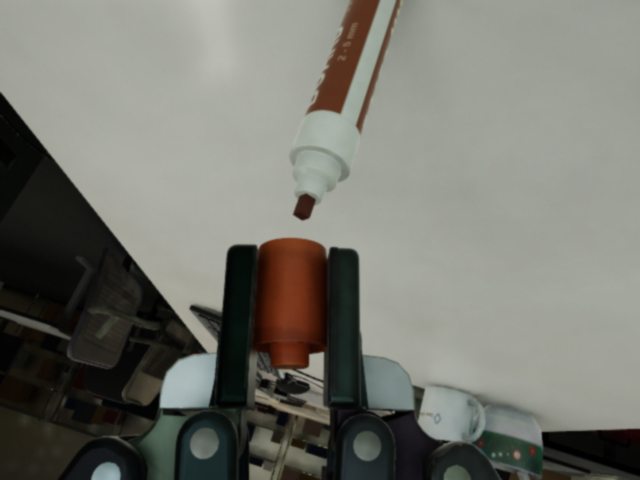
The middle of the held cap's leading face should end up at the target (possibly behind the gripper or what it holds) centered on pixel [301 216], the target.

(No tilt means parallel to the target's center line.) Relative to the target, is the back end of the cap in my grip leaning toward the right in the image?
Yes

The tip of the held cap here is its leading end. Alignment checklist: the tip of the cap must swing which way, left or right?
right

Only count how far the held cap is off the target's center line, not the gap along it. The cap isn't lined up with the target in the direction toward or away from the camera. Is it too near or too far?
Too far

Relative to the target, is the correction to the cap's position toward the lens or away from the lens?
Toward the lens

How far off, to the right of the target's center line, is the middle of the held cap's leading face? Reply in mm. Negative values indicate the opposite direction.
0.8

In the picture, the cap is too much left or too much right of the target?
Too much right

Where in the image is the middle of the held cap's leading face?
(292, 250)

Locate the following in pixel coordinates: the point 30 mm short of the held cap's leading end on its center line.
(289, 366)

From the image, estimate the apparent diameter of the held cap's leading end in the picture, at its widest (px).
69 px

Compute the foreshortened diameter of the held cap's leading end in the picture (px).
25 px

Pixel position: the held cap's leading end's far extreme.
(288, 262)

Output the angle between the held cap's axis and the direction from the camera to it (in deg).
69°

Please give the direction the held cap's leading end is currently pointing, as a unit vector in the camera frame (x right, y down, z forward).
[0.00, -0.92, 0.39]

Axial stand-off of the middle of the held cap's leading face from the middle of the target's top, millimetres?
8.5 mm

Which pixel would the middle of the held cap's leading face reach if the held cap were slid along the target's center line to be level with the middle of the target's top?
(302, 223)
